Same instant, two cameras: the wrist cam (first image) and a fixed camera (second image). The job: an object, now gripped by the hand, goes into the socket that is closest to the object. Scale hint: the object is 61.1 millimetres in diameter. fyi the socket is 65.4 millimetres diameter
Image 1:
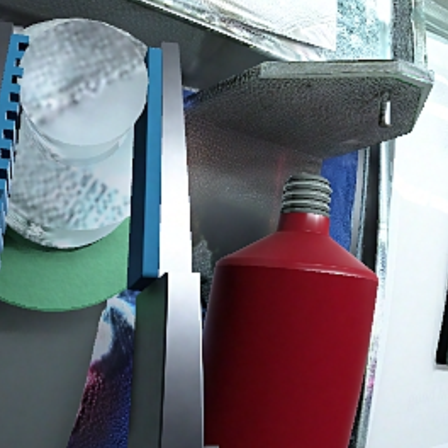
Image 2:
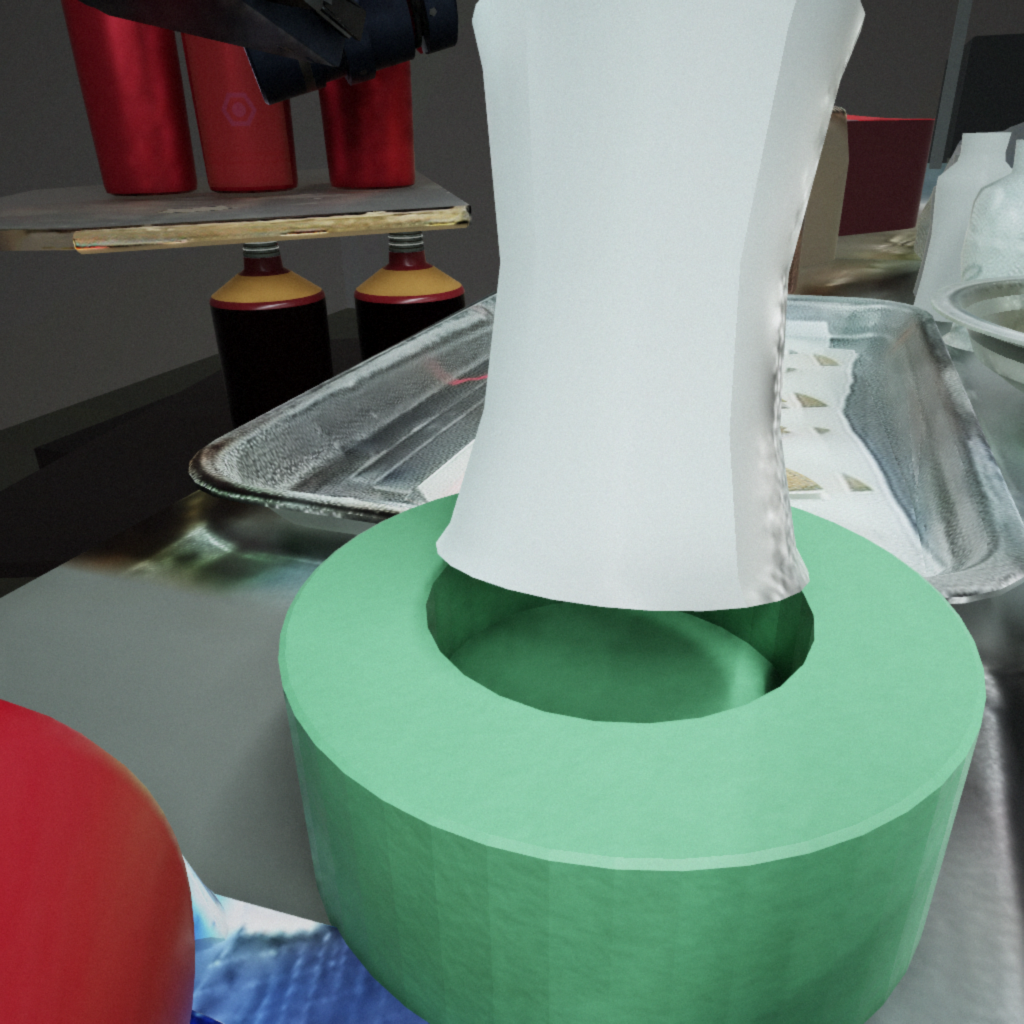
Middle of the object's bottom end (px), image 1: (63, 170)
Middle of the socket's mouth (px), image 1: (57, 173)
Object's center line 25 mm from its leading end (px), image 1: (66, 158)
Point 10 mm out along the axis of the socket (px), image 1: (64, 170)
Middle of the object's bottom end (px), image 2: (617, 551)
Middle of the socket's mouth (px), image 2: (615, 598)
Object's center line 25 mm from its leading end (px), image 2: (630, 402)
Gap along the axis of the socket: 9 mm
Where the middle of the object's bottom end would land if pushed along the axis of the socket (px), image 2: (616, 598)
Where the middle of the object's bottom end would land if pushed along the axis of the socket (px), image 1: (57, 172)
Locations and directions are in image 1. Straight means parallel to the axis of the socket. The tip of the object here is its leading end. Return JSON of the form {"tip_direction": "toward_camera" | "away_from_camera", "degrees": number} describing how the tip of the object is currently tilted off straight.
{"tip_direction": "away_from_camera", "degrees": 11}
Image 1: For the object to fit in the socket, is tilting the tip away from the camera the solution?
No
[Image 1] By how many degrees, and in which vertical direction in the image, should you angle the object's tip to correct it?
8° up
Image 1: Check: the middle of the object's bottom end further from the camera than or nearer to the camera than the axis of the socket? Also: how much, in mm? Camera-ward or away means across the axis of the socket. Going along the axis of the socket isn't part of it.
0 mm
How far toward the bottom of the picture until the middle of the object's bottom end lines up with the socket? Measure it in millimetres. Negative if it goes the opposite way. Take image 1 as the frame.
0
